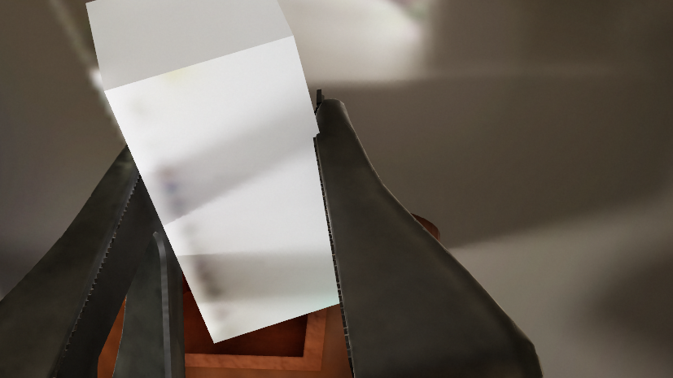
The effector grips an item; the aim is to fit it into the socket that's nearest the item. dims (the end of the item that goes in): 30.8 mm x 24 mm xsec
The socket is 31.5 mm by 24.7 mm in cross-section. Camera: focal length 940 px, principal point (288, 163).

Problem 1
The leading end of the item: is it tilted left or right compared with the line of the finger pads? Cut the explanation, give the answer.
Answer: left
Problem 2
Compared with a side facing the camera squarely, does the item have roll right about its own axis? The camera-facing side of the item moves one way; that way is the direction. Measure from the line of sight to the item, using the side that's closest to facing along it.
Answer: yes
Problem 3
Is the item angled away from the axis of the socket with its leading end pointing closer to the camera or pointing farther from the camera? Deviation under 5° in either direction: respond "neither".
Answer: neither
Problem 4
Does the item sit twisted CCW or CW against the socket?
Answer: It sits twisted 22.1° CCW.
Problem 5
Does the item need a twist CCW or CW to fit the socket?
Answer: It needs a 22.1° twist CW.
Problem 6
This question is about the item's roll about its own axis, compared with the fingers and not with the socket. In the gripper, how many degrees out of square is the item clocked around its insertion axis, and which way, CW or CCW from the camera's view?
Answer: 11.8° CCW
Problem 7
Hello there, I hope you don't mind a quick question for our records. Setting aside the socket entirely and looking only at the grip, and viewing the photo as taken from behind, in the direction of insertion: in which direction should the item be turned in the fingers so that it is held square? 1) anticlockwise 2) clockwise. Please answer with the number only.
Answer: 2
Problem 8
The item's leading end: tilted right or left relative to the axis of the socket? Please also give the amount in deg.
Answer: 1.4° right
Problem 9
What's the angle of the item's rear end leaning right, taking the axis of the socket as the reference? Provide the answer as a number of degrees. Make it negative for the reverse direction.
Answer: -1.4
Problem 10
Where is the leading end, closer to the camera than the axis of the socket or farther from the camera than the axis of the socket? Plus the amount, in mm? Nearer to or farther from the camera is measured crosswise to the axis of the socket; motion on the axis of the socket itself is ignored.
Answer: 3 mm farther
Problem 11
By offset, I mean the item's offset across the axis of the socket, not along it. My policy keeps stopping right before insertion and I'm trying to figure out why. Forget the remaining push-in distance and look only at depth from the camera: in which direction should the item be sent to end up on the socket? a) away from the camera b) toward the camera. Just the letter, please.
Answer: b
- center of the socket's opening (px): (231, 301)
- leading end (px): (273, 273)
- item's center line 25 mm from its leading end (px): (251, 191)
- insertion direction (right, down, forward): [0.12, 0.68, 0.72]
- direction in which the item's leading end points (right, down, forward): [0.15, 0.69, 0.71]
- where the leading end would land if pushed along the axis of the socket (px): (274, 278)
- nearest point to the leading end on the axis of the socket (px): (230, 296)
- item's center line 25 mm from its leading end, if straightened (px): (255, 191)
